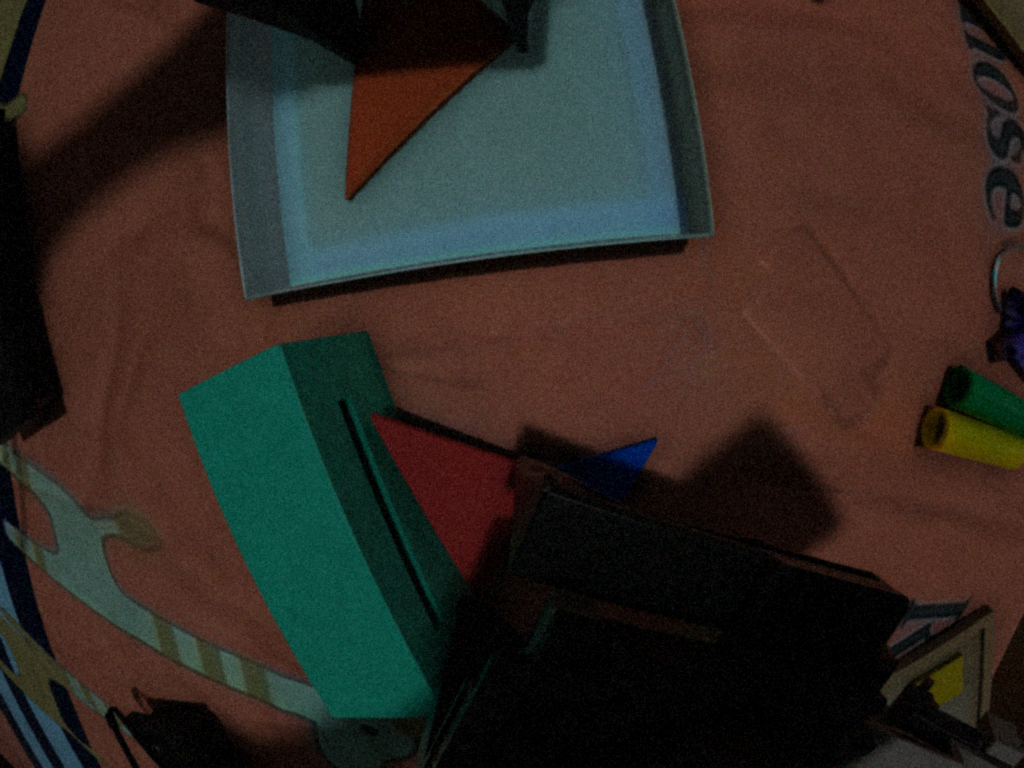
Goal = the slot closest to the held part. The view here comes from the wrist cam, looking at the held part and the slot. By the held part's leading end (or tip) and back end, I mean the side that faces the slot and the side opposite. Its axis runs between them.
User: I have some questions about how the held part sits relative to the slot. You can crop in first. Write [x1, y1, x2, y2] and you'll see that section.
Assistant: [160, 280, 640, 760]
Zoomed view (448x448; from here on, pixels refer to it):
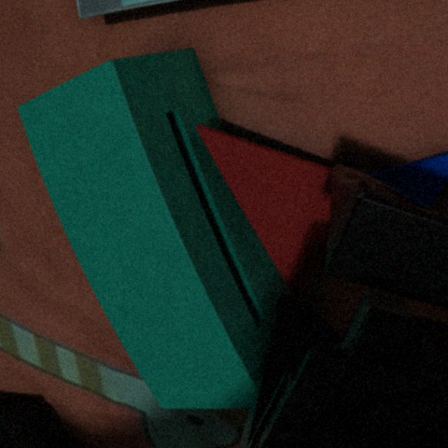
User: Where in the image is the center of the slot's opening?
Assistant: (216, 224)
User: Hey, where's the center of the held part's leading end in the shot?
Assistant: (250, 222)
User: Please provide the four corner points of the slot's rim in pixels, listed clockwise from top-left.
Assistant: (165, 112), (177, 108), (265, 318), (258, 330)
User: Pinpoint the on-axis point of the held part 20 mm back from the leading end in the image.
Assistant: (298, 202)
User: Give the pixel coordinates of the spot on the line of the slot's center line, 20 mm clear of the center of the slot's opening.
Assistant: (264, 213)
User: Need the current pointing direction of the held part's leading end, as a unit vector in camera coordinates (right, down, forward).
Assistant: [-0.91, 0.42, 0.04]
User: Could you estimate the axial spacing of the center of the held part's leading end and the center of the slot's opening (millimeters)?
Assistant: 8.0
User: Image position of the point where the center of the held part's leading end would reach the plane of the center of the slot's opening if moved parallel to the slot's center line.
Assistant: (232, 226)
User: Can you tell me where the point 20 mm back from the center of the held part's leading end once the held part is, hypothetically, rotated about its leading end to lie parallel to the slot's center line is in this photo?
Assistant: (298, 210)
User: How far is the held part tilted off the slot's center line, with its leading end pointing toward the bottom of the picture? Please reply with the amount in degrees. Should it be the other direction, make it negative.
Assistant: 9
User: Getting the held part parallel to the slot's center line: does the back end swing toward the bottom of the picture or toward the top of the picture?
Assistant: down
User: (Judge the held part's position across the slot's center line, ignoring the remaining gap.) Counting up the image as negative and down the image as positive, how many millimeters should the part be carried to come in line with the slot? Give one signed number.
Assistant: -1.9 mm
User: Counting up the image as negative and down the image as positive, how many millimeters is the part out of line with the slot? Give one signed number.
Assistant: +1.9 mm
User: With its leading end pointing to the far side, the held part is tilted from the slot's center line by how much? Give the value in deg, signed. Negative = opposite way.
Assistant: -9
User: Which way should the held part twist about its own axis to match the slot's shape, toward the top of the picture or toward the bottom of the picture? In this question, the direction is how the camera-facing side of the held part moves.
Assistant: up
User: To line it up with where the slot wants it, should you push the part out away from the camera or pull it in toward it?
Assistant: Pull in
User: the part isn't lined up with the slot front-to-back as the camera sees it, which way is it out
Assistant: back, away from the camera
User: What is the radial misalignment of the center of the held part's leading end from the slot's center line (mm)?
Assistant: 11.9
